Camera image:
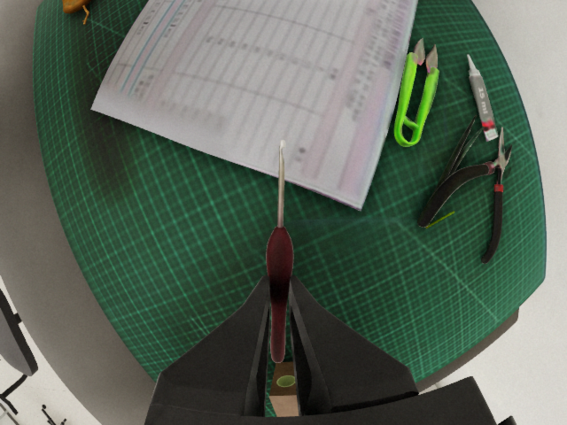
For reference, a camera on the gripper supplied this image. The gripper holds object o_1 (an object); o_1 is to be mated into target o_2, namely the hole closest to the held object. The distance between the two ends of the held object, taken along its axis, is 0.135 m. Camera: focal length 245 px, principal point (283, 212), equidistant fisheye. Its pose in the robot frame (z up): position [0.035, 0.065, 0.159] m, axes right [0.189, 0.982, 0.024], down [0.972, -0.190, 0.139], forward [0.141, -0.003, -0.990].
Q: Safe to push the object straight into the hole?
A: No. Swing the object's back end 9° left and 18° away from the camera, pivoting on its leading end. Shift the object 0.16 cm right and 0.38 cm away from the camera. Then guide it straight in.

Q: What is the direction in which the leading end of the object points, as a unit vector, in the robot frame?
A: [0.94, -0.20, -0.28]

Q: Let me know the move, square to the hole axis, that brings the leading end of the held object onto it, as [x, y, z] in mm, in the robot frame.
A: [0.0, 1.0, -4.1]

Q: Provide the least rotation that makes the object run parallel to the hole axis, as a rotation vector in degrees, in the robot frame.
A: [0, -16, 12]

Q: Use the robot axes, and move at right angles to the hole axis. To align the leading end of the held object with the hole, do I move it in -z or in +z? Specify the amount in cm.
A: -z, 0.41 cm
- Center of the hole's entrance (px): (286, 381)
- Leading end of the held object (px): (277, 360)
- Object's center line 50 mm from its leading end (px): (278, 311)
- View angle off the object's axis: 31°
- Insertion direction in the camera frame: [0.19, 0.97, 0.14]
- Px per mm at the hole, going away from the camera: 0.9
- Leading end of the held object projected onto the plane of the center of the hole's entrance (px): (285, 385)
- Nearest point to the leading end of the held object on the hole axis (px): (279, 356)
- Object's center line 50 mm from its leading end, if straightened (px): (260, 297)
